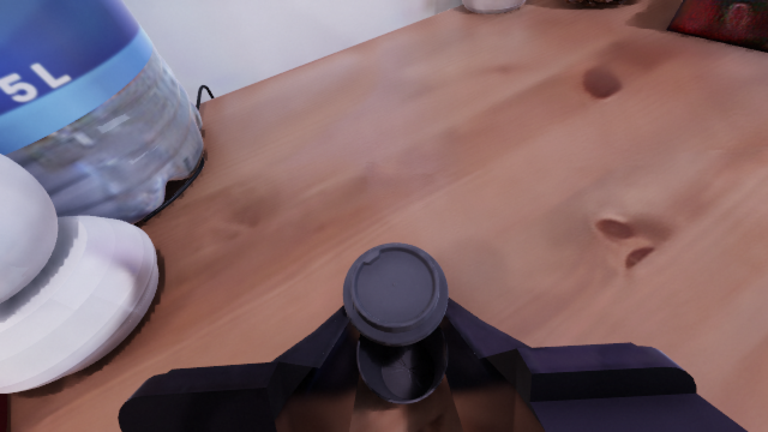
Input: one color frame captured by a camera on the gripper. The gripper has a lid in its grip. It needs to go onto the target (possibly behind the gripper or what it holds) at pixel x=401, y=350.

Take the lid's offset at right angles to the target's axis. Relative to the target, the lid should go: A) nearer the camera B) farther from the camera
A
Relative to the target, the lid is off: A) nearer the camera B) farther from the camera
B
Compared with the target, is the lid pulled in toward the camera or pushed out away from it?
Pushed out
